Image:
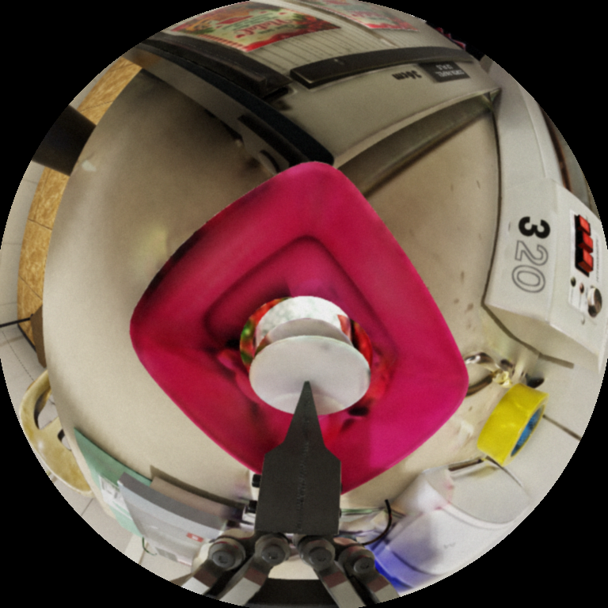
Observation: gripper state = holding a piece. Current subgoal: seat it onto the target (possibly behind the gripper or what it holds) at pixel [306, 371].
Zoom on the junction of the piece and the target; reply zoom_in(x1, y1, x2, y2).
zoom_in(200, 270, 380, 450)
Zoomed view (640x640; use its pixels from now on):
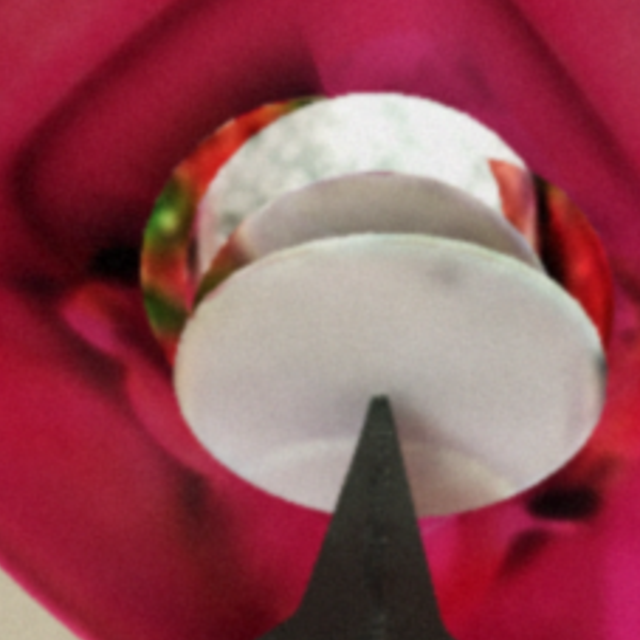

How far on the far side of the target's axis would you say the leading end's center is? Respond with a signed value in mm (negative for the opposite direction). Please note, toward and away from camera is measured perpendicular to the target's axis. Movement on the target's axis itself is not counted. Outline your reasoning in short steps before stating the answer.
Leading end at x=390, y=398, target at x=376, y=362
Gap along the axis ≈ 12.2 mm
Pushed straight on, it lands at x=380, y=357
Its miss has a component of 3.8 px closer to the camera
Scale that way ≈ 6.45 px/mm
Offset = 3.8 / 6.45 = 0.6 mm
Final answer: -0.6

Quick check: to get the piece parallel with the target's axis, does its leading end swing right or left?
left

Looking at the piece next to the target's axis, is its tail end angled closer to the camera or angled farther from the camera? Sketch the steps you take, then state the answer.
If it were straight, the piece would be seen about 29° from end-on
It's seen about 51° from end-on
Its tail end leans 51 - 29 = 22° farther from the camera, so its leading end points closer to the camera
Final answer: farther

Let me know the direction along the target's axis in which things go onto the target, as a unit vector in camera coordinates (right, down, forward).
[-0.09, -0.12, 0.99]

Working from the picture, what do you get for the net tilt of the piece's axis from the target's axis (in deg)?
24°
